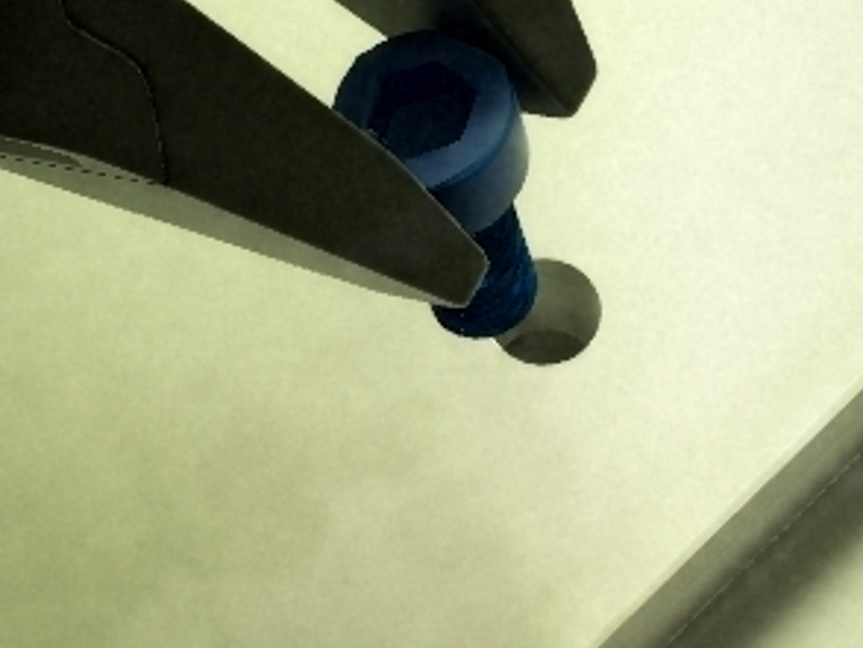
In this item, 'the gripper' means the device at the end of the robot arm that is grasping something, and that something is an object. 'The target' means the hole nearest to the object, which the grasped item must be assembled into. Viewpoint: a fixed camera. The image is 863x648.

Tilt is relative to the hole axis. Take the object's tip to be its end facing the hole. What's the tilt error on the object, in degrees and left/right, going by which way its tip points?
7° right
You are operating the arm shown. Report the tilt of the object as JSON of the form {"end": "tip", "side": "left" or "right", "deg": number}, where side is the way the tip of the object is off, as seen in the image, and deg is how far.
{"end": "tip", "side": "right", "deg": 7}
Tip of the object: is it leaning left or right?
Right.
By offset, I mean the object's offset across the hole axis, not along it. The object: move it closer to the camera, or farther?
Farther
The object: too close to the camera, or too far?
Too close
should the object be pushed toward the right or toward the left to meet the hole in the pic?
toward the right
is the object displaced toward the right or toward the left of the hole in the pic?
toward the left
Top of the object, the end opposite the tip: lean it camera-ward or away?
Camera-ward
